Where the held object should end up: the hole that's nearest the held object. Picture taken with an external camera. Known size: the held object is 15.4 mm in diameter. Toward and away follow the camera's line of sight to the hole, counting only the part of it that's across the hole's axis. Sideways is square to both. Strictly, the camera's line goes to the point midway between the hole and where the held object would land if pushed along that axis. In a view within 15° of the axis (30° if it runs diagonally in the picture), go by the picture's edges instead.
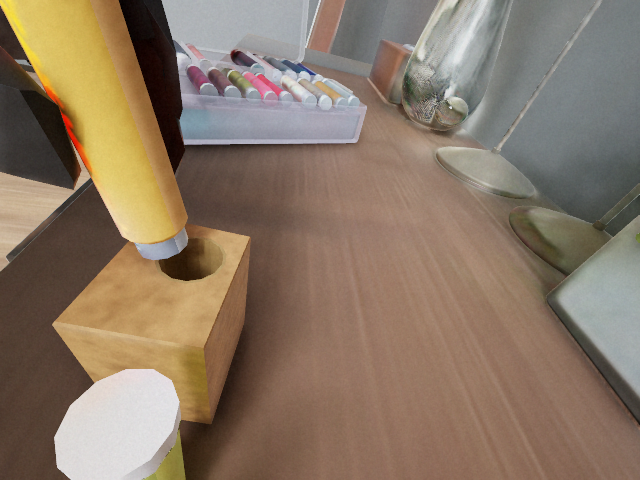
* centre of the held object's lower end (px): x=164, y=244
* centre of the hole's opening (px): x=192, y=258
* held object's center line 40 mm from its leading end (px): x=93, y=73
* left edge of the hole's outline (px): x=158, y=263
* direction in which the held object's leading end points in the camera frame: [-0.03, 0.77, 0.63]
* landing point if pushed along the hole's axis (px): x=165, y=248
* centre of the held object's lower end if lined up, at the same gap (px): x=191, y=253

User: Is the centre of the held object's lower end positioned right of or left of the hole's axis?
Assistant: left

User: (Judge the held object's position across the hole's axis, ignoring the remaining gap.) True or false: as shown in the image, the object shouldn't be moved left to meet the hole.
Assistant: True

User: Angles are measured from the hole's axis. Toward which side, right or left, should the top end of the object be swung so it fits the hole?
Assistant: right

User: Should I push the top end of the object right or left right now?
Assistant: Right

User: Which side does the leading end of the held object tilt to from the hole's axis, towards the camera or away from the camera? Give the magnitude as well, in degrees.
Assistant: towards, 6 degrees

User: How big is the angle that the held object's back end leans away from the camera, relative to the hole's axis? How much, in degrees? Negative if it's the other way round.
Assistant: +6

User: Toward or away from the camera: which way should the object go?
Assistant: Toward the camera
